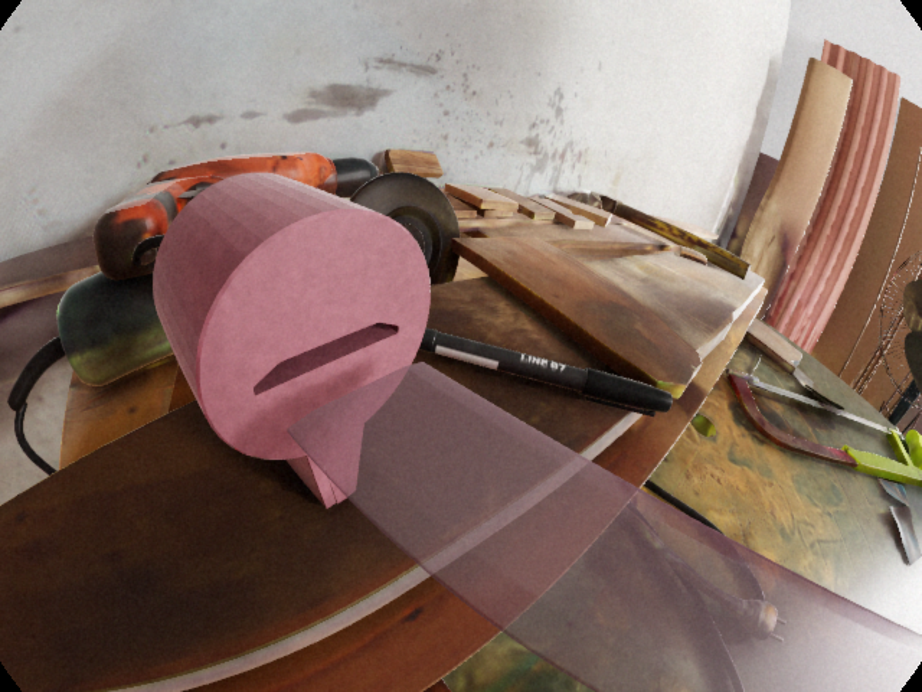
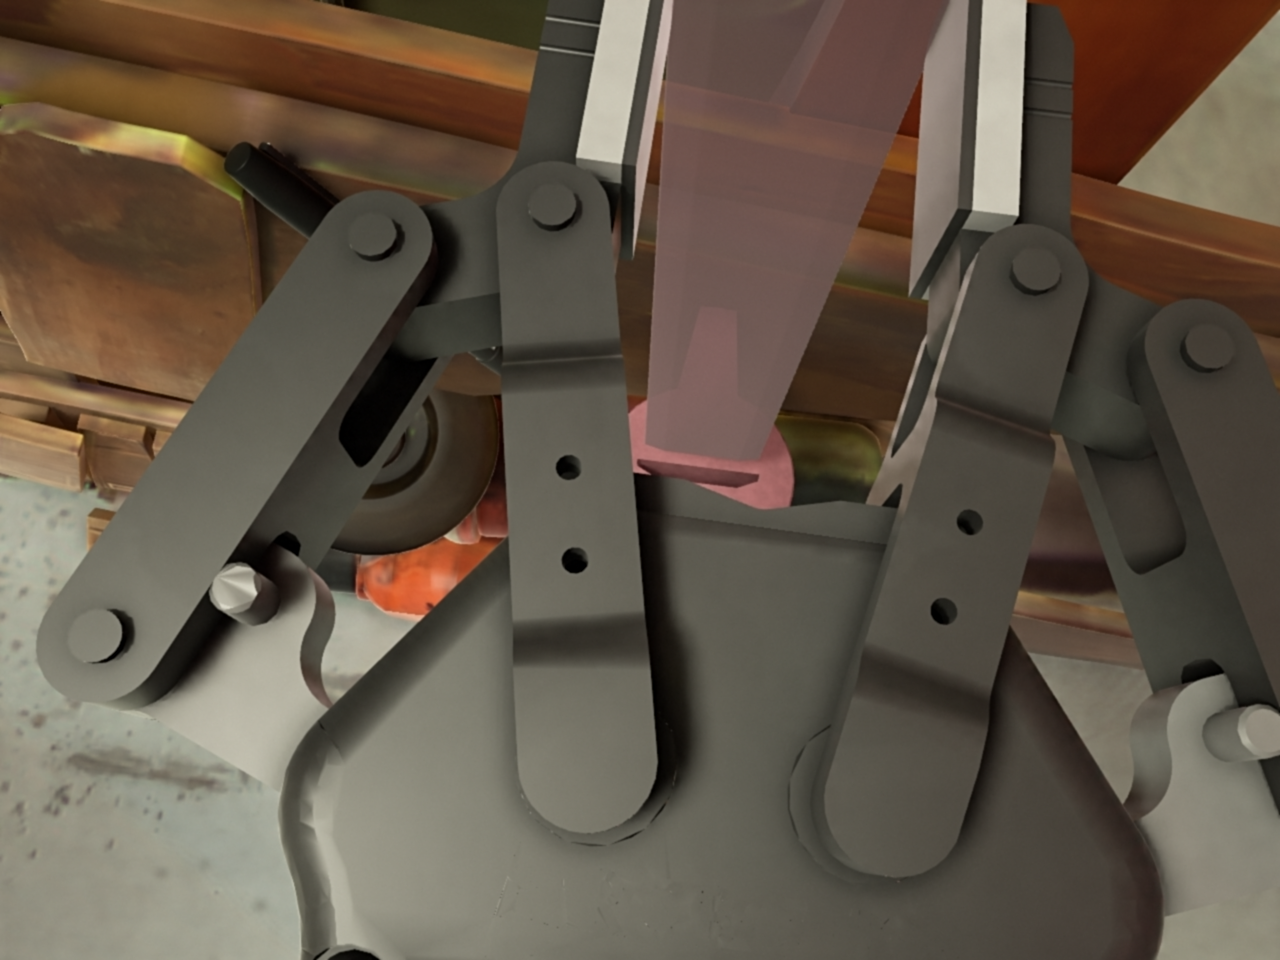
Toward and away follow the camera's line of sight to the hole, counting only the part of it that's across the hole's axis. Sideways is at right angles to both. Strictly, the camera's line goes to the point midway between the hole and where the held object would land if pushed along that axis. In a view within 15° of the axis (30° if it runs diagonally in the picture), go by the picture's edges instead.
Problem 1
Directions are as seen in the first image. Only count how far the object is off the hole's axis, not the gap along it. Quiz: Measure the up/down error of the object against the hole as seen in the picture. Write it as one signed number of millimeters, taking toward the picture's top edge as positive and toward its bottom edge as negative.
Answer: -2 mm
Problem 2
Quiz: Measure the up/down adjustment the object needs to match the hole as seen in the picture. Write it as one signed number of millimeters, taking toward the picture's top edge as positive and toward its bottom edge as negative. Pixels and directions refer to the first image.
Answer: +2 mm
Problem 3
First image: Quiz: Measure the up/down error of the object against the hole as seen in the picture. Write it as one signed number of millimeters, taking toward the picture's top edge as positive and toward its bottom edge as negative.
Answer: -2 mm
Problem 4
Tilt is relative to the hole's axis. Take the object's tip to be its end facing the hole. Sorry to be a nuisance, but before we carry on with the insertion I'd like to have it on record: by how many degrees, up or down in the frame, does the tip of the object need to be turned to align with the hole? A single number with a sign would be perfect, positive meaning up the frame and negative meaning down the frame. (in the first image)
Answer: +2°
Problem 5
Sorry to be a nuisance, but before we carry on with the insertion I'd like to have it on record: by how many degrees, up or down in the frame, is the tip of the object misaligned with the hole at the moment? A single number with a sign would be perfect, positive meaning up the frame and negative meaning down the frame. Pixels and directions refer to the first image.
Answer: -2°
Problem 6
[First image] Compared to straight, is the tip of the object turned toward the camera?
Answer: No
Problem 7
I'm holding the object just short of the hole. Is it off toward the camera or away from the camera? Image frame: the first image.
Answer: It's off away from the camera.
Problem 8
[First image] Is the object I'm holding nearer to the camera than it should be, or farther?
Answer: It's farther than it should be.
